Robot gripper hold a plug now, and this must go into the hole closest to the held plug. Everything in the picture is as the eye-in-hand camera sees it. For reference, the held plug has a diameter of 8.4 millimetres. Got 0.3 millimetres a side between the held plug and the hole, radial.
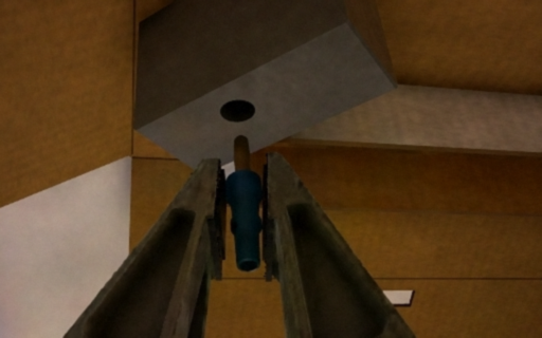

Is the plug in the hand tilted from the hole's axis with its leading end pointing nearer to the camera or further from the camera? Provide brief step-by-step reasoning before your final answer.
If it were straight, the plug would be seen about 53° from end-on
It's seen about 43° from end-on
Its tail end leans 53 - 43 = 10° nearer to the camera, so its leading end points further from the camera
Final answer: further
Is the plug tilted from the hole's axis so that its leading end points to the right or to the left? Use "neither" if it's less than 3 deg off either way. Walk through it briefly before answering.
Leading end at [240, 137]
30 mm back along its center line: [246, 231]
If it were straight, that would be at [248, 244]
The difference has a component of 1.0 px to the left
At about 4.5 px/mm, that's 1.0 / 4.5 = 0.2 mm
Its tail end leans asin(0.2 / 30) = 0° that way
Final answer: neither
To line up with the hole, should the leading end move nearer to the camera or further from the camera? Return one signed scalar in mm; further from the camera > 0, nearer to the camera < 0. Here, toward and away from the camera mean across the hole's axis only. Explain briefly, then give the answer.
Leading end at [240, 137], hole at [237, 111]
Gap along the axis ≈ 7.2 mm
Pushed straight in, it lands at [239, 115]
Its miss has a component of 4.4 px further from the camera
Scale that way ≈ 2.43 px/mm
Offset = 4.4 / 2.43 = 1.8 mm
Final answer: -1.8
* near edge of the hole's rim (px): [236, 99]
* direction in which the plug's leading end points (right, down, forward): [-0.08, -0.72, 0.69]
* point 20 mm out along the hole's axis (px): [242, 176]
